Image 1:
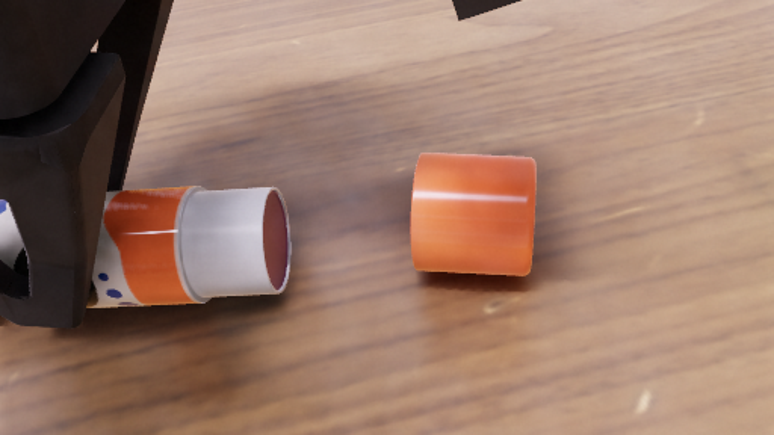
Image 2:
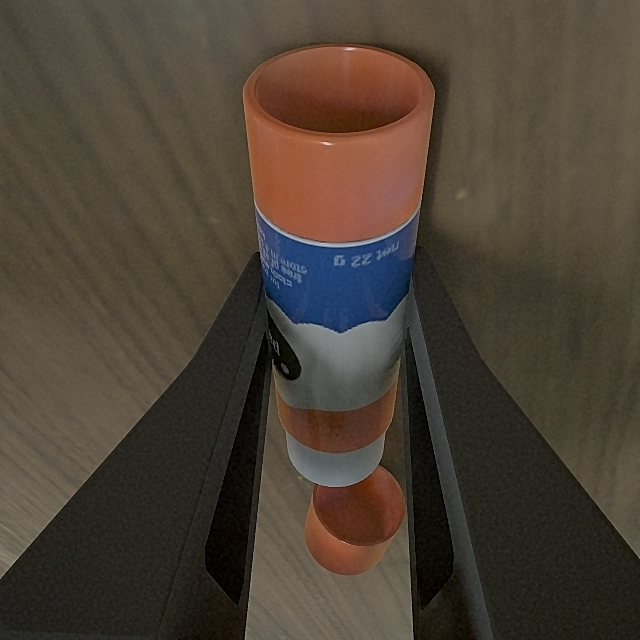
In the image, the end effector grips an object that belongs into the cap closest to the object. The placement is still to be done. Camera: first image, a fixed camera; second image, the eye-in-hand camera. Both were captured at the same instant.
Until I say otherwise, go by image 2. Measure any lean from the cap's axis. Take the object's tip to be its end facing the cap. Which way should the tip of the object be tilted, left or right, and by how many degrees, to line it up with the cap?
Left, 8.1 degrees
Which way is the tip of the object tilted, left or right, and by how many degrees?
Right, 8.1 degrees
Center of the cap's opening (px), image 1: (420, 211)
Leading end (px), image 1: (278, 240)
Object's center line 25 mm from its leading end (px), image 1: (172, 245)
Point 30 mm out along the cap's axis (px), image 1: (296, 205)
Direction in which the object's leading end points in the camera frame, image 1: [0.99, -0.06, -0.09]
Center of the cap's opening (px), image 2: (359, 500)
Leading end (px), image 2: (335, 442)
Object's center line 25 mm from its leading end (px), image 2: (335, 385)
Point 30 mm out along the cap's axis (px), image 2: (380, 448)
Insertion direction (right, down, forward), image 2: [-0.13, 0.65, 0.75]
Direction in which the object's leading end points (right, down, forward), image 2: [0.01, 0.66, 0.75]
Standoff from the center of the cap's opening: 31.0 mm
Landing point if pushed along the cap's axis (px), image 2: (319, 497)
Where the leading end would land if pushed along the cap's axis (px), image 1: (412, 248)
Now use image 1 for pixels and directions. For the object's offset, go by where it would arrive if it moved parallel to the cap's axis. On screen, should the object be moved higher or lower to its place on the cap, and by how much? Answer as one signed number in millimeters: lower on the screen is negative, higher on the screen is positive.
+8.3 mm
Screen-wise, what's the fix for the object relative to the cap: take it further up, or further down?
Take it further up on the screen.
